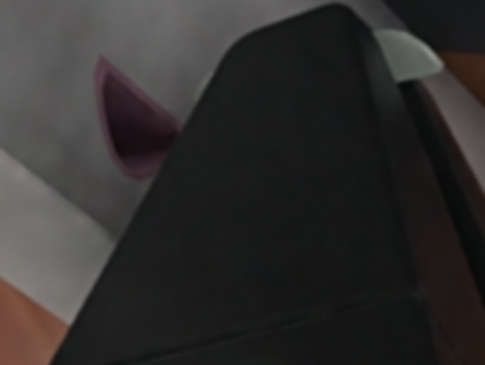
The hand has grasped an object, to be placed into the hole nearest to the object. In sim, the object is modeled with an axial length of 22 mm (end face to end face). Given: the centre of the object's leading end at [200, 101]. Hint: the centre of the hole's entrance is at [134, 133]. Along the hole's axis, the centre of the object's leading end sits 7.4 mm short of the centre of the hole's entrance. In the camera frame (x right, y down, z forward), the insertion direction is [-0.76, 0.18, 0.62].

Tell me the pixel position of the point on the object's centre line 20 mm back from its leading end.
[412, 60]

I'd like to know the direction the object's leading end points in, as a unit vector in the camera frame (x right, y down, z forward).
[-0.76, 0.19, 0.62]

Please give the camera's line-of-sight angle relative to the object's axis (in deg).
53.1°

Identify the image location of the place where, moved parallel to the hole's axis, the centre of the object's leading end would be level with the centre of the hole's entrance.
[131, 113]

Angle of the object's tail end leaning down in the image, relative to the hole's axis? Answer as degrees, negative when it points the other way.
-0.7

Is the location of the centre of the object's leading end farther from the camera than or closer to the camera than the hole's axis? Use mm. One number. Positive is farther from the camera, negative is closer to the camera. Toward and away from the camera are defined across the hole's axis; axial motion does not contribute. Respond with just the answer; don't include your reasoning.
0

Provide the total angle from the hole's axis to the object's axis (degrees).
0.7°
